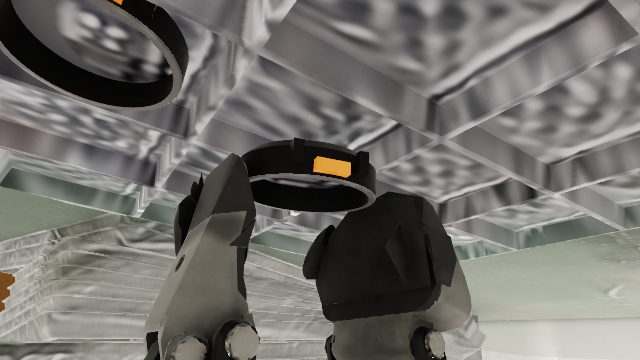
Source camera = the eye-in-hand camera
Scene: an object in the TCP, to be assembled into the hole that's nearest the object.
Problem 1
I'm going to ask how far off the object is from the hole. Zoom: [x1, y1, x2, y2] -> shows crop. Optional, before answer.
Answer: [160, 0, 520, 360]
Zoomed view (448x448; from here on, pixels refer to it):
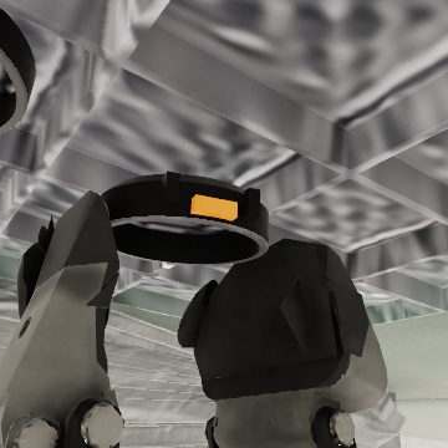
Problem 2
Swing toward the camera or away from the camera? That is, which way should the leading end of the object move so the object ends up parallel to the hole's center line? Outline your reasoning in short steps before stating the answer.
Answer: If it were straight, the object would be seen about 62° from end-on
It's seen about 70° from end-on
Its tail end leans 70 - 62 = 8° away from the camera, so its leading end points toward the camera
So: Away
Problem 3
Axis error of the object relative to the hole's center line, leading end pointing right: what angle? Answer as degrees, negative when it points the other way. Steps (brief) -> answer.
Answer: Leading end at [183, 204]
10 mm back along its center line: [181, 238]
If it were straight, that would be at [180, 237]
The difference has a component of 0.4 px right
At about 3.71 px/mm, that's 0.4 / 3.71 = 0.1 mm
Its tail end leans asin(0.1 / 10) = 1° that way, so its leading end points left
So: -1
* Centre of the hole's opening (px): [186, 174]
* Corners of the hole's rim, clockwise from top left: [121, 66], [342, 173], [223, 235], [43, 174]
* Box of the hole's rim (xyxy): [43, 66, 342, 235]
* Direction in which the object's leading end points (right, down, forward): [0.06, -0.95, 0.30]
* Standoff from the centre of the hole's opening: 9.5 mm
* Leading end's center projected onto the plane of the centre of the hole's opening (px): [186, 174]
